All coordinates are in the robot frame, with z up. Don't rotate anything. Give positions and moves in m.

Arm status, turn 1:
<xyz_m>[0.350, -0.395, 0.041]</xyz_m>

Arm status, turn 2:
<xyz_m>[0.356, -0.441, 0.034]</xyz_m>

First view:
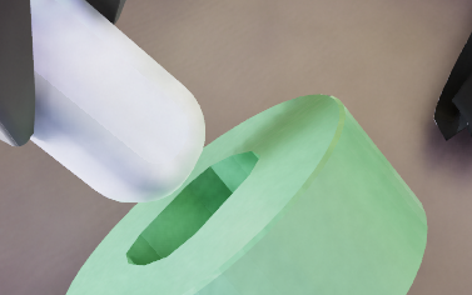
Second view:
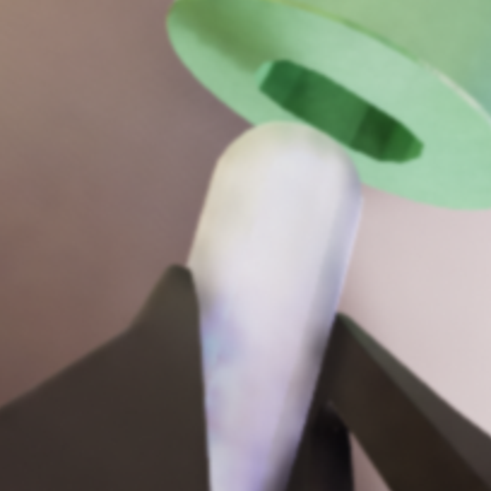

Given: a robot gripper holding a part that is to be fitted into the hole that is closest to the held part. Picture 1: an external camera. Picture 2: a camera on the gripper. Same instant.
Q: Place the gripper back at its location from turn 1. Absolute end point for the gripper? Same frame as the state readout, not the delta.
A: [0.350, -0.395, 0.041]
